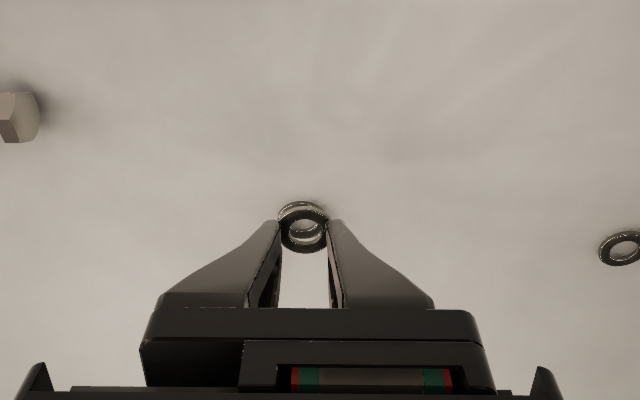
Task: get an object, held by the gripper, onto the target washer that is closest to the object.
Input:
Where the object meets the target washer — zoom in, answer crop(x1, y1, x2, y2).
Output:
crop(160, 40, 380, 260)
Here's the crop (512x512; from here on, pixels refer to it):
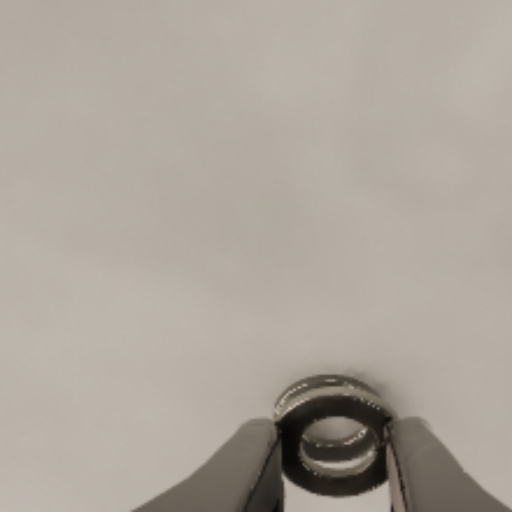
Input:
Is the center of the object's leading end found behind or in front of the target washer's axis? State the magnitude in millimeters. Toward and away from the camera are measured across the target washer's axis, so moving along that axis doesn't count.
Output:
23.2 mm in front
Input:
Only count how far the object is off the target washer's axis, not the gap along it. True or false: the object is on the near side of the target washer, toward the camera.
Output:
True
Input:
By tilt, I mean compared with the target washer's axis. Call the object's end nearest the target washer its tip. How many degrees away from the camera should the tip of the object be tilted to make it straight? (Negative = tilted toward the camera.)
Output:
-6°
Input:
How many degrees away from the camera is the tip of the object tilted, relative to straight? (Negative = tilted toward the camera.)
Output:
6°
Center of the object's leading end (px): [338, 439]
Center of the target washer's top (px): [330, 424]
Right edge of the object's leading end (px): [405, 442]
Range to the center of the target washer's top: 24.2 cm
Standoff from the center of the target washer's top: 26.7 mm
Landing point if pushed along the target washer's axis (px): [343, 320]
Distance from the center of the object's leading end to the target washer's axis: 23.3 mm
